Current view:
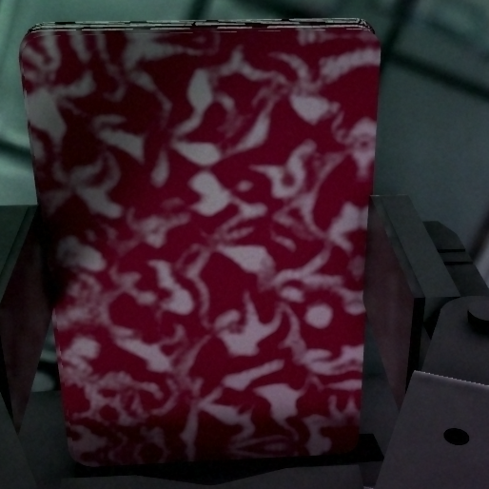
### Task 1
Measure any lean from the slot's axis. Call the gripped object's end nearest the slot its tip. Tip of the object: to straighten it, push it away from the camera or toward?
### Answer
Toward
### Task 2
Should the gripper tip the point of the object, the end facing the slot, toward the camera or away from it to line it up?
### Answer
Toward the camera
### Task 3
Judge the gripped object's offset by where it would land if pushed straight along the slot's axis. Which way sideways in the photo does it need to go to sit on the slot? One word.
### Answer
right
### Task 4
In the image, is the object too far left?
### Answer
Yes
